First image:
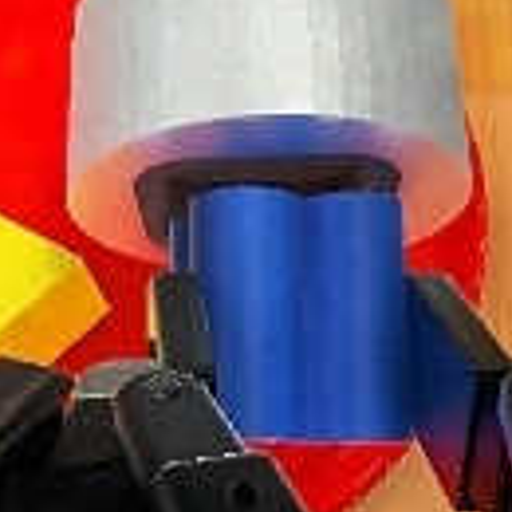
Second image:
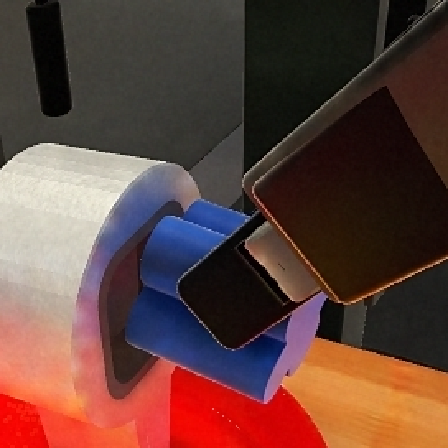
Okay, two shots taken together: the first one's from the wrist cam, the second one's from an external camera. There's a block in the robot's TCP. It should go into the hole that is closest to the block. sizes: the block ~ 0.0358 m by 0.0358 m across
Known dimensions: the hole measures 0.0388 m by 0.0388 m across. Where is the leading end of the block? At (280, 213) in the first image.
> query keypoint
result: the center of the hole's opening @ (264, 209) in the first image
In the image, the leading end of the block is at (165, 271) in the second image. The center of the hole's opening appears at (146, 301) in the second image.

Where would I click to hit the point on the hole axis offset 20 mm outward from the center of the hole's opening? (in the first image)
(268, 313)

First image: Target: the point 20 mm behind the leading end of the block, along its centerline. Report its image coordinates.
(283, 328)

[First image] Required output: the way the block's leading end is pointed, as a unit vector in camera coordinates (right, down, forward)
[0.01, -0.98, 0.20]

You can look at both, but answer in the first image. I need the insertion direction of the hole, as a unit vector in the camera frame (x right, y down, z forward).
[0.02, -0.93, 0.36]

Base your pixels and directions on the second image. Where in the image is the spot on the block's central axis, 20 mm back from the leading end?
(234, 299)

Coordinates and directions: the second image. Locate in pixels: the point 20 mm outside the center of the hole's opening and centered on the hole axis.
(214, 318)

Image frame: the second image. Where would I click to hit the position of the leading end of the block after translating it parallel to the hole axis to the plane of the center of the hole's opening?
(149, 268)

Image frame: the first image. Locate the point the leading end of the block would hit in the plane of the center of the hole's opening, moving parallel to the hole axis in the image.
(279, 189)

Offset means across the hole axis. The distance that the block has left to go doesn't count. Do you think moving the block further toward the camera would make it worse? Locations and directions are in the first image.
Yes

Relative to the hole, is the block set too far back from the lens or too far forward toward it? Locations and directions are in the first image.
Too far forward toward the lens, 9.1 mm.

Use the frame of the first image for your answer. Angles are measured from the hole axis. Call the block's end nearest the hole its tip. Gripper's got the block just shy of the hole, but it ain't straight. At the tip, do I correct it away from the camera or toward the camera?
Away

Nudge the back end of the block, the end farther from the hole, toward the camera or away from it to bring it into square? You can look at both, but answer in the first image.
Toward the camera

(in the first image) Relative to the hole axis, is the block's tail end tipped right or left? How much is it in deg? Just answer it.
1° left

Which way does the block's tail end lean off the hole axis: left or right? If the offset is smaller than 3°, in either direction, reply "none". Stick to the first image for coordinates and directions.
none

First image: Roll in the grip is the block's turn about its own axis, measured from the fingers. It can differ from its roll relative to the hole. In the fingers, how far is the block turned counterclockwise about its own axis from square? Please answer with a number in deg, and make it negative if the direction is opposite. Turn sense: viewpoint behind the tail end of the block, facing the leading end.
-8

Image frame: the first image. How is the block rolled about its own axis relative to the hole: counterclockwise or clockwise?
clockwise

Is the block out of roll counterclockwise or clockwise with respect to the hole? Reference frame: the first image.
clockwise

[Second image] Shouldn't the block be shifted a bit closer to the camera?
No

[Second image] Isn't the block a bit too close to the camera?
Yes
